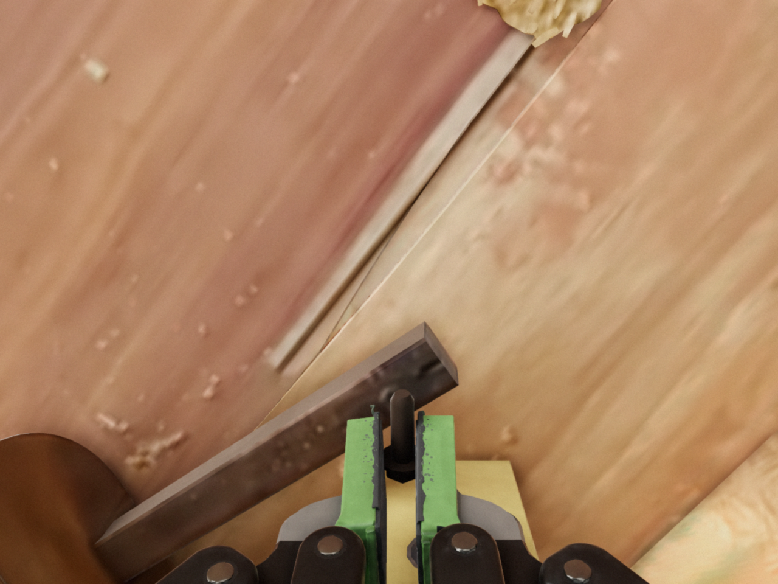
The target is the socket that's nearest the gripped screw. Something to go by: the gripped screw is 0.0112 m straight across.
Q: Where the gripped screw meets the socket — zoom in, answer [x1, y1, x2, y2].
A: [240, 274, 550, 584]
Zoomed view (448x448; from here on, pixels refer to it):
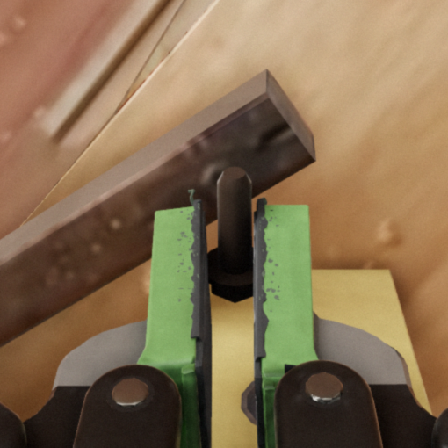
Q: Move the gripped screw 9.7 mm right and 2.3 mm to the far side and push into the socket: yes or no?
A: No. Tilt the gripped screw's rear end 11° to the far side, pivoting on its leading end. Then make that move, and slide it straight in.
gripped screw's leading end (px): (235, 286)
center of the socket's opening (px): (293, 401)
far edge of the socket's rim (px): (291, 373)
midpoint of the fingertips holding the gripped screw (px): (235, 254)
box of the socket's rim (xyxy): [247, 373, 340, 432]
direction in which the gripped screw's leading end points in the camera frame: [0.02, 0.91, 0.40]
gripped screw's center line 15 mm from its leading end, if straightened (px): (233, 203)
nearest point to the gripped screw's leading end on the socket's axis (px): (292, 279)
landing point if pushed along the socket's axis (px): (238, 409)
